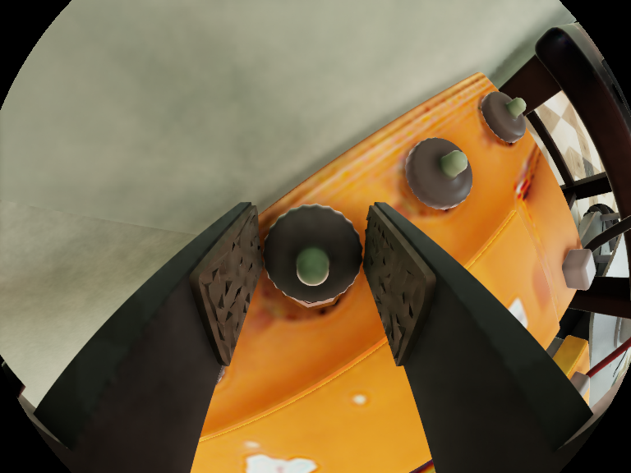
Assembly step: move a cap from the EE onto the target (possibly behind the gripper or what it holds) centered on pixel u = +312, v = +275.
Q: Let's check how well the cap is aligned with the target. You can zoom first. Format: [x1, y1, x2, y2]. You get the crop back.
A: [220, 150, 410, 340]
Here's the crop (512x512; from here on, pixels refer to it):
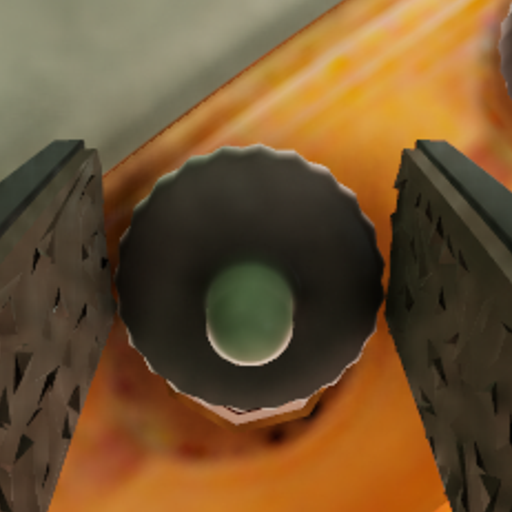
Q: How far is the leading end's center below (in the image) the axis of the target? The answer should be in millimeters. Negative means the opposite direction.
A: -9.9
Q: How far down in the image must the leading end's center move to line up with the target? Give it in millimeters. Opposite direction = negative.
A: 9.9
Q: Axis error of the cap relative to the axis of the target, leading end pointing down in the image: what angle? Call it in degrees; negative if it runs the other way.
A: -16
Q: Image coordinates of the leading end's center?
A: [249, 271]
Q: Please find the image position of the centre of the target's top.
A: [247, 337]
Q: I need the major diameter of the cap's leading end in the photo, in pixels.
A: 254
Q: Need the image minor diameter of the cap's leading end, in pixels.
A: 244
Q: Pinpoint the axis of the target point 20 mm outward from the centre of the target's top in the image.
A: [243, 353]
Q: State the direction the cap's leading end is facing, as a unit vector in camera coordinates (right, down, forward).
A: [-0.01, -0.20, 0.98]
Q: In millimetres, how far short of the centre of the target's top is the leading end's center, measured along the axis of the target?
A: Can't tell exactly from nearly end-on: roughly 0 to 11 mm. A side view would settle it.
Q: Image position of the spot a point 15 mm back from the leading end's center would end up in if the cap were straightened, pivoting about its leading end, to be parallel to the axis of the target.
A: [247, 271]
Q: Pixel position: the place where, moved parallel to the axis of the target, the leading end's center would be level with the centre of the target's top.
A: [250, 271]
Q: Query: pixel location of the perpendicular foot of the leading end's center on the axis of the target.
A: [246, 342]
